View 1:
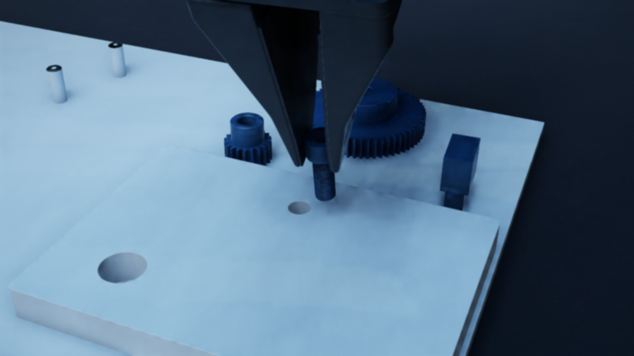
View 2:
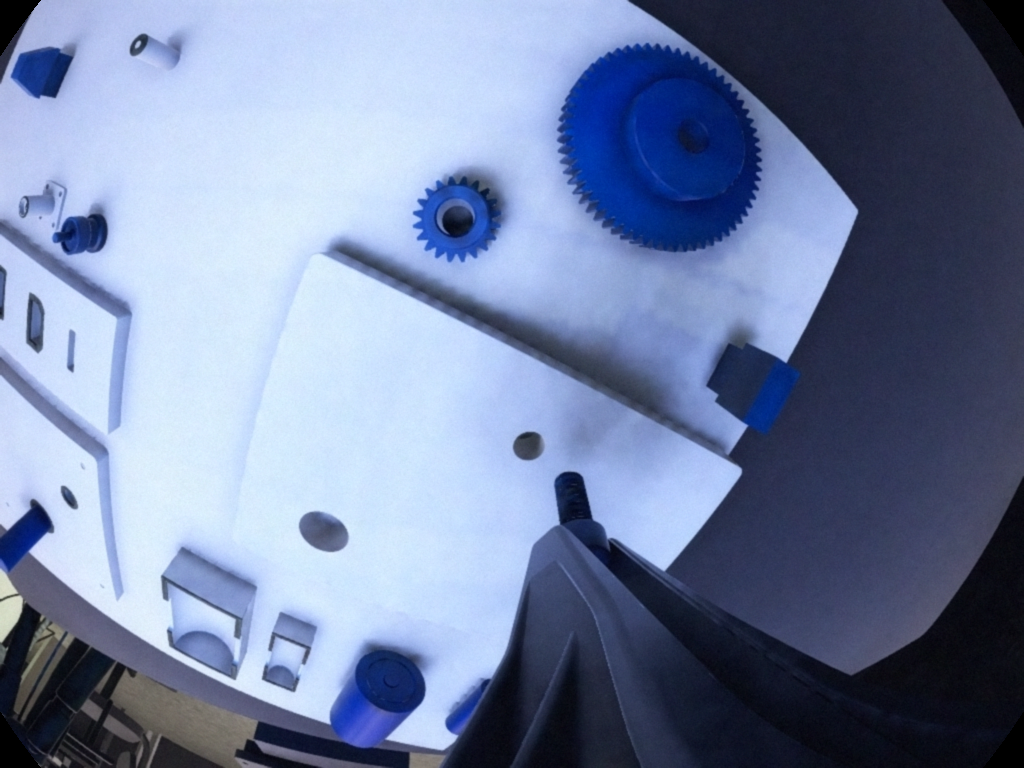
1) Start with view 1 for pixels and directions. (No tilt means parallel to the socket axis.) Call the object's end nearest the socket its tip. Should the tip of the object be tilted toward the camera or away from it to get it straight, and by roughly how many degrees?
Toward the camera, 8°
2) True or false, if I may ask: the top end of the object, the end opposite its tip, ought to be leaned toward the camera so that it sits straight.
False
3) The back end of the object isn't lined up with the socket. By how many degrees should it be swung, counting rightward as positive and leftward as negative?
+4°
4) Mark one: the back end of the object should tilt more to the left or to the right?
right
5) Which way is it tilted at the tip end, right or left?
right
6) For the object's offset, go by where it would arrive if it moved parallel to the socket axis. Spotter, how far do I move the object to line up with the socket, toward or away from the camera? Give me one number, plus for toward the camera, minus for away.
-5.1 mm
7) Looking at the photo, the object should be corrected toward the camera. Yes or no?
No
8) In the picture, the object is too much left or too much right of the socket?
Too much right
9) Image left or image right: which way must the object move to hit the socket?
Image left
